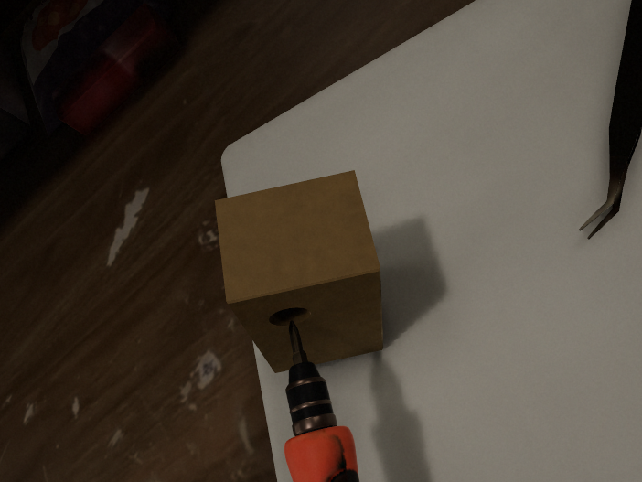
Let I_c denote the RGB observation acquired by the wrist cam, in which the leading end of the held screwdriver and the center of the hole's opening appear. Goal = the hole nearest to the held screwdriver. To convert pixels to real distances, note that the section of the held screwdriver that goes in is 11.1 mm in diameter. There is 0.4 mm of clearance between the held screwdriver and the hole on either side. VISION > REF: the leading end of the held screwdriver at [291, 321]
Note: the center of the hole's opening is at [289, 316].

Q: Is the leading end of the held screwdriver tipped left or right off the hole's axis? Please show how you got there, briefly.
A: Leading end at [291, 321]
30 mm back along its center line: [315, 429]
If it were straight, that would be at [310, 429]
The difference has a component of 5.5 px right
At about 3.93 px/mm, that's 5.5 / 3.93 = 1.4 mm
Its back end leans asin(1.4 / 30) = 3° that way, so its leading end points left
Answer: Left
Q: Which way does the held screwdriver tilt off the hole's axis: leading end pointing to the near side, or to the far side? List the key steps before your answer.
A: Leading end at [291, 321]
30 mm back along its center line: [315, 429]
If it were straight, that would be at [310, 429]
The difference has a component of 1.9 px to the far side
At about 0.8 px/mm, that's 1.9 / 0.8 = 2.4 mm
Its back end leans asin(2.4 / 30) = 5° that way, so its leading end points to the near side
Answer: Near side
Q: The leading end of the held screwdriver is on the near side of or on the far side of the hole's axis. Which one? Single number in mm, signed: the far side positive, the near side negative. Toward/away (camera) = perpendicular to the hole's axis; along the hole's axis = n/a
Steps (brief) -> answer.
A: Leading end at [291, 321], hole at [289, 316]
Gap along the axis ≈ 1.4 mm
Pushed straight in, it lands at [290, 316]
Its miss has a component of 0.3 px to the near side
Scale that way ≈ 1.39 px/mm
Offset = 0.3 / 1.39 = 0.2 mm
Answer: -0.2
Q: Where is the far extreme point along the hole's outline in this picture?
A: [291, 324]
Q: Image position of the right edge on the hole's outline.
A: [310, 313]
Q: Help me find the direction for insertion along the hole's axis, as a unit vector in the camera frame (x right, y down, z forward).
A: [-0.19, -0.87, 0.46]
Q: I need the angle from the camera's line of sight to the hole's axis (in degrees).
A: 67
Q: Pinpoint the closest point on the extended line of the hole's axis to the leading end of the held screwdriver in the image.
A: [290, 321]
